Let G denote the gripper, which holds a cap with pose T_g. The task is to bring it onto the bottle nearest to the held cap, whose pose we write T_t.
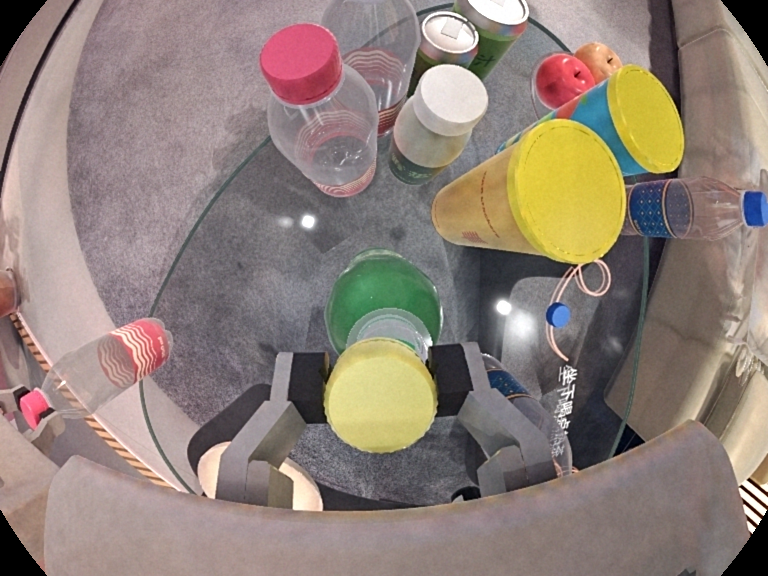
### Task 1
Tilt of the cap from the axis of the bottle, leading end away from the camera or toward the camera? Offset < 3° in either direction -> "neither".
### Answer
away
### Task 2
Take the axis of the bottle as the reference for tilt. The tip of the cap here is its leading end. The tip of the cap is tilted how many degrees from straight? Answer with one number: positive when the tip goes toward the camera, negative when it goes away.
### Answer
-10°
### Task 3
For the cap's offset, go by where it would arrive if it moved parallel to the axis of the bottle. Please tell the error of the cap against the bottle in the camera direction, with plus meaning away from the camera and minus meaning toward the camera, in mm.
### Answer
+2.7 mm
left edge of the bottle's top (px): [353, 373]
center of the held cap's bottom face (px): [379, 385]
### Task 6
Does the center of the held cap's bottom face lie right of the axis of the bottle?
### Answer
no
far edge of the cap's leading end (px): [384, 428]
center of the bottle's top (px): [392, 369]
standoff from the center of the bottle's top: 4.7 mm
